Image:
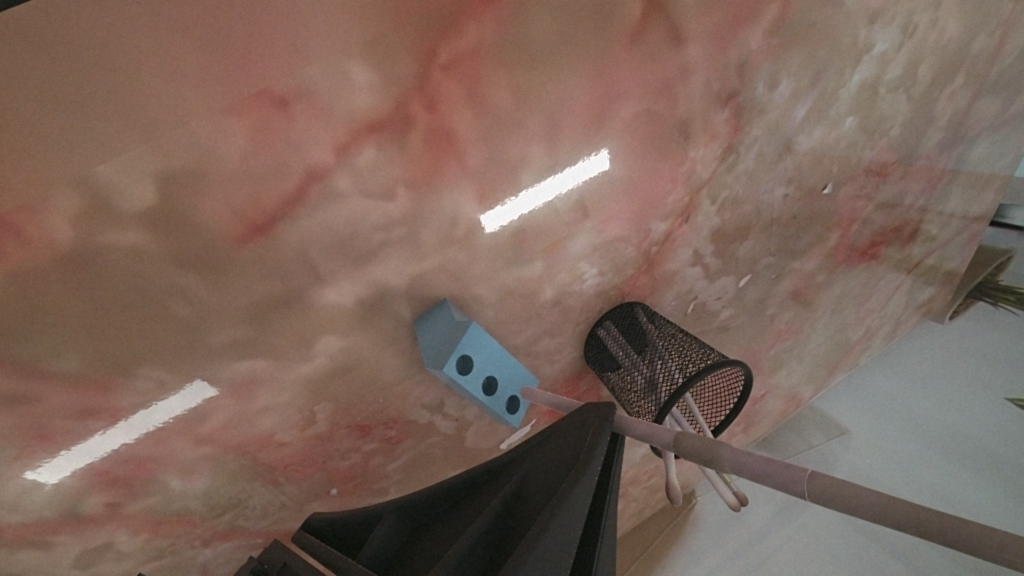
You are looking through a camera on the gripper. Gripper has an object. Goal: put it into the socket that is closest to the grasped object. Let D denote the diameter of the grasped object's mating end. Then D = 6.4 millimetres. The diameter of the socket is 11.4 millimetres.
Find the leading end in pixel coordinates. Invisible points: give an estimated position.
[522, 391]

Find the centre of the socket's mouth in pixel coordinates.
[490, 385]

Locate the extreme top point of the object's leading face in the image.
[523, 386]

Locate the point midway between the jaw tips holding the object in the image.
[606, 411]

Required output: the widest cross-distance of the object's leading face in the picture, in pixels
12 px

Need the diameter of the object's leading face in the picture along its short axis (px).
9 px

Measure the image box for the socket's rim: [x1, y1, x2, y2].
[481, 375, 498, 396]

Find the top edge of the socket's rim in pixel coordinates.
[492, 375]

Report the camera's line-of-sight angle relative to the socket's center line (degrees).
38°

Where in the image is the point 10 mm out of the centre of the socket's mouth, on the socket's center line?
[501, 387]

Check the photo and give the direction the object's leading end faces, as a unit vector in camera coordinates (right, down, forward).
[-0.58, 0.05, 0.82]

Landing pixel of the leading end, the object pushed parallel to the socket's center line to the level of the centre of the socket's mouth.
[484, 384]

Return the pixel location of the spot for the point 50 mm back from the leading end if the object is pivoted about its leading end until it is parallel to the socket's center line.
[611, 407]

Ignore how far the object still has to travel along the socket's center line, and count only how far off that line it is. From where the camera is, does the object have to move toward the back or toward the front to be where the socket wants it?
back

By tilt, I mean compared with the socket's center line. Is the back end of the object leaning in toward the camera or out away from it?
toward

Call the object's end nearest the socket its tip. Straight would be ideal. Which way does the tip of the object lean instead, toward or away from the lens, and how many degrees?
Away from the lens, 4°
